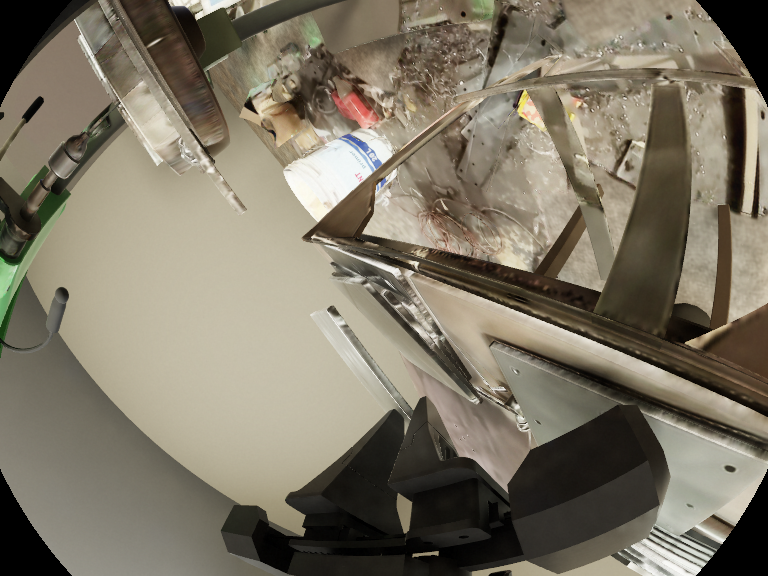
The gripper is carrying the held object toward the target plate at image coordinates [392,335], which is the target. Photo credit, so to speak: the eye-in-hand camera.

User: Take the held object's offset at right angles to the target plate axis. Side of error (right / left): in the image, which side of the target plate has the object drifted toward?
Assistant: Right
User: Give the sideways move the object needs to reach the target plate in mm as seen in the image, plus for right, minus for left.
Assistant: -14 mm
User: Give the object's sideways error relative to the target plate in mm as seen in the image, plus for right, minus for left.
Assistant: +14 mm
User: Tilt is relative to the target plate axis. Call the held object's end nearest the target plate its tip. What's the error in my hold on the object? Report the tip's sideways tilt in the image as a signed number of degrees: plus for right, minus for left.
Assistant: 7°
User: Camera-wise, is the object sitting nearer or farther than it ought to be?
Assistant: nearer
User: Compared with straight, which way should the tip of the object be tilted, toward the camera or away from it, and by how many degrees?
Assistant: Toward the camera, 8°
